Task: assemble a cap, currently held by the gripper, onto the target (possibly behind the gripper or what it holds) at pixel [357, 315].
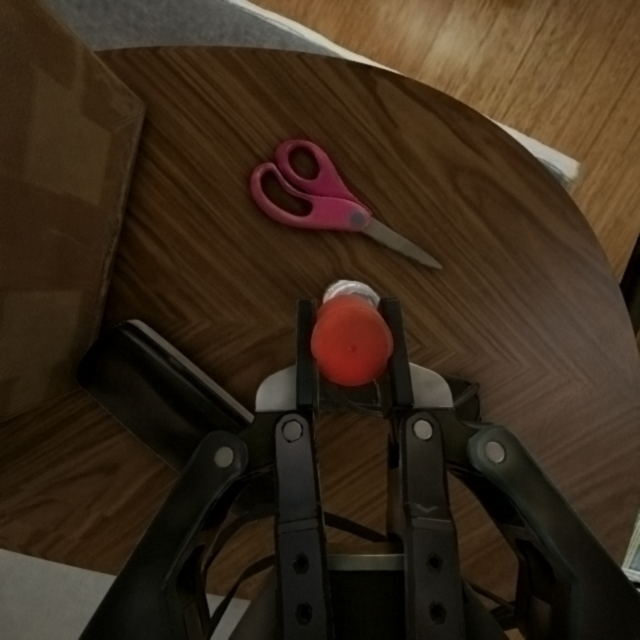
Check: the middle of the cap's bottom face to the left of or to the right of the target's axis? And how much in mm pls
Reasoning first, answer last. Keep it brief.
Leading end at (346, 327), target at (357, 315)
Gap along the axis ≈ 3.4 mm
Pushed straight on, it lands at (346, 326)
Its miss has a component of 10.8 px to the left
Scale that way ≈ 2.52 px/mm
Offset = 10.8 / 2.52 = 4.3 mm
Final answer: Left, 4.3 mm

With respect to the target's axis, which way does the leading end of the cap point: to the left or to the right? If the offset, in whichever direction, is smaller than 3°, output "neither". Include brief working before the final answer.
Leading end at (346, 327)
20 mm back along its center line: (350, 342)
If it were straight, that would be at (351, 336)
The difference has a component of 0.5 px to the left
At about 3.03 px/mm, that's 0.5 / 3.03 = 0.2 mm
Its tail end leans asin(0.2 / 20) = 1° that way, so its leading end points to the right
Final answer: neither

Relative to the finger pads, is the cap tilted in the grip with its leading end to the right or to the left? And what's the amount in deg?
0°

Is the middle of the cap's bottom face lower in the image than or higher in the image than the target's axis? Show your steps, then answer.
Leading end at (346, 327), target at (357, 315)
Gap along the axis ≈ 3.4 mm
Pushed straight on, it lands at (346, 326)
Its miss has a component of 11.5 px toward the bottom of the picture
Scale that way ≈ 2.5 px/mm
Offset = 11.5 / 2.5 = 4.6 mm
Final answer: Lower

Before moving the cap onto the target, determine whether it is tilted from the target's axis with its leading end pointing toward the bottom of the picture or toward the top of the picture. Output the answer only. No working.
Up

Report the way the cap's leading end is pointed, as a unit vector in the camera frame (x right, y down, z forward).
[0.01, -0.22, 0.97]

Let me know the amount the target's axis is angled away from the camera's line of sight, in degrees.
9°

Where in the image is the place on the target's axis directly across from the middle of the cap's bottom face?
(357, 316)
